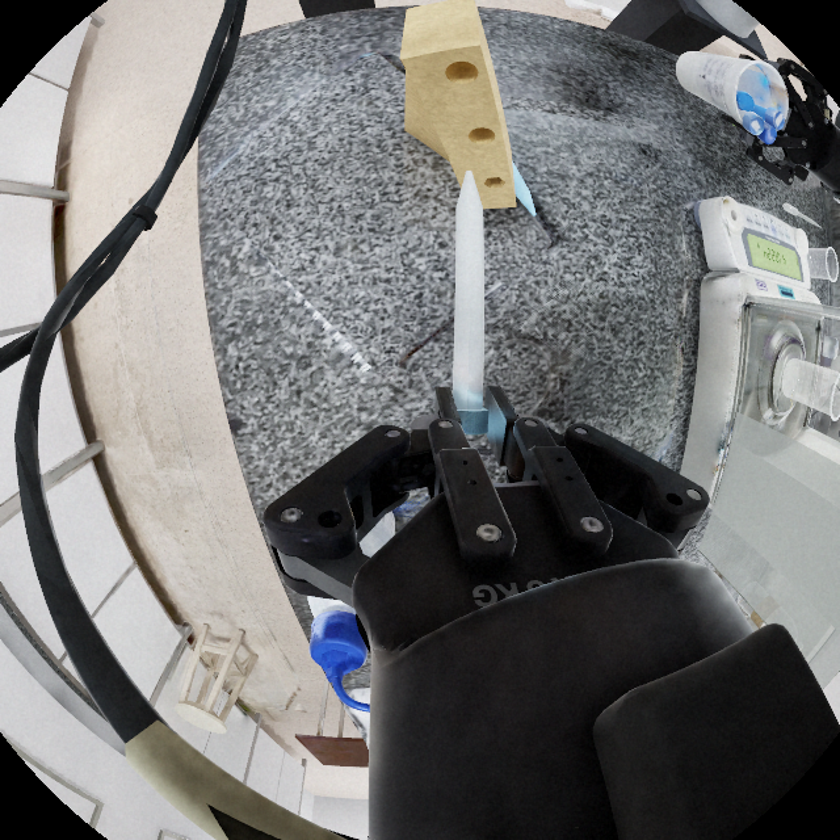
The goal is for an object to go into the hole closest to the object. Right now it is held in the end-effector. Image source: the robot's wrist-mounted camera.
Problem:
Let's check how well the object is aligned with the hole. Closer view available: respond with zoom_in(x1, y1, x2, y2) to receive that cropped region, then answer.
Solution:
zoom_in(370, 60, 560, 250)
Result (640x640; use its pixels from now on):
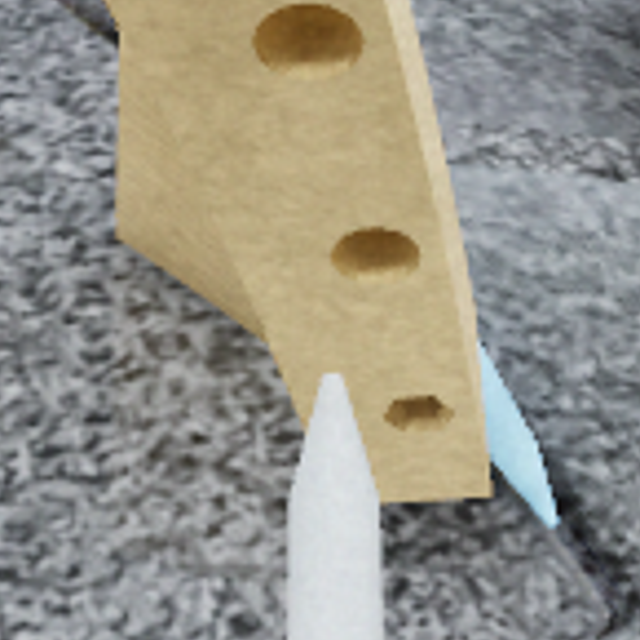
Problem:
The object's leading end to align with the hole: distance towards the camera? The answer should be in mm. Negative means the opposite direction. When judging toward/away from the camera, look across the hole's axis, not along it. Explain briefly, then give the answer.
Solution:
Leading end at (332, 377), hole at (376, 256)
Gap along the axis ≈ 29.4 mm
Pushed straight in, it lands at (327, 248)
Its miss has a component of 9.3 px closer to the camera
Scale that way ≈ 3.87 px/mm
Offset = 9.3 / 3.87 = 2.4 mm
So: -2.4
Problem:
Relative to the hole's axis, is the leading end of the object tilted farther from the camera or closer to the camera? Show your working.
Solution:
If it were straight, the object would be seen about 52° from end-on
It's seen about 58° from end-on
Its tail end leans 58 - 52 = 6° farther from the camera, so its leading end points closer to the camera
So: Closer
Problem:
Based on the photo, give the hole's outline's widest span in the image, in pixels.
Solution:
91
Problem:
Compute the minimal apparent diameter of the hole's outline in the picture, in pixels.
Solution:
57
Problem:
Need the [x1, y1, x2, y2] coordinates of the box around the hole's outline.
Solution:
[330, 227, 421, 284]
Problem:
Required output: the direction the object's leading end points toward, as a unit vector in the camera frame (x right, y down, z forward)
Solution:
[0.02, -0.99, -0.14]
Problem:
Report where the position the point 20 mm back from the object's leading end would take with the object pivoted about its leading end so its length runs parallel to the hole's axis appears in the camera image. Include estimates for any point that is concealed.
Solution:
(334, 480)
